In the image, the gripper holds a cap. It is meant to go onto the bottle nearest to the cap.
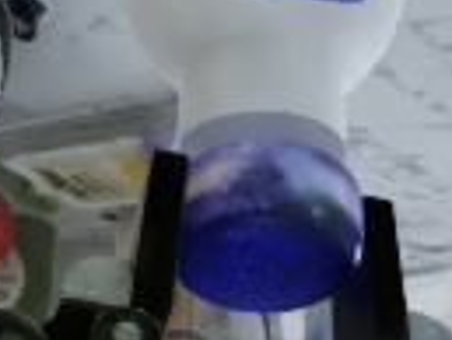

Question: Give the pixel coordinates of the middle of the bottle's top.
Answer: [261, 156]
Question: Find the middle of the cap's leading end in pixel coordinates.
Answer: [264, 203]
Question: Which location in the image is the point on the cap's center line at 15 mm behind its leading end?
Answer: [263, 262]
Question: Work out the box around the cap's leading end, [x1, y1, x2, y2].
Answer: [169, 137, 361, 257]
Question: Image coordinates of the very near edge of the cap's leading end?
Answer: [265, 136]
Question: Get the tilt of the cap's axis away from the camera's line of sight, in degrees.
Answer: 51 deg
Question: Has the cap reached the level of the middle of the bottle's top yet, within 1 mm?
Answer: No
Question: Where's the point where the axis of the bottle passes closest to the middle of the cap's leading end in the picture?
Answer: [261, 201]
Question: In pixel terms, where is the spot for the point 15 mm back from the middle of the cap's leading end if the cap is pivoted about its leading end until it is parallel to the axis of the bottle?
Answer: [265, 270]
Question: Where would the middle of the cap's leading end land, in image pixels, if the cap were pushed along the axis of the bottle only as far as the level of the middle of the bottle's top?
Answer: [264, 158]
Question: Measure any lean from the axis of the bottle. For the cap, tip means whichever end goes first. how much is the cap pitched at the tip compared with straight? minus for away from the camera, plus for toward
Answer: -14°
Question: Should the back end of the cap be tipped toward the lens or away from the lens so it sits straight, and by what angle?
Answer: Away from the lens, 14°
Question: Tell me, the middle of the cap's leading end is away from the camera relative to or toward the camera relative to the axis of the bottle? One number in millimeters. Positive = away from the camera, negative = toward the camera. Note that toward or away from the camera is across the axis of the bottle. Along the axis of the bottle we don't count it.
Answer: 1
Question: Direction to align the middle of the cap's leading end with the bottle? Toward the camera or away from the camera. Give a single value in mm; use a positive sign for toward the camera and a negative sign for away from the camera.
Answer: 1
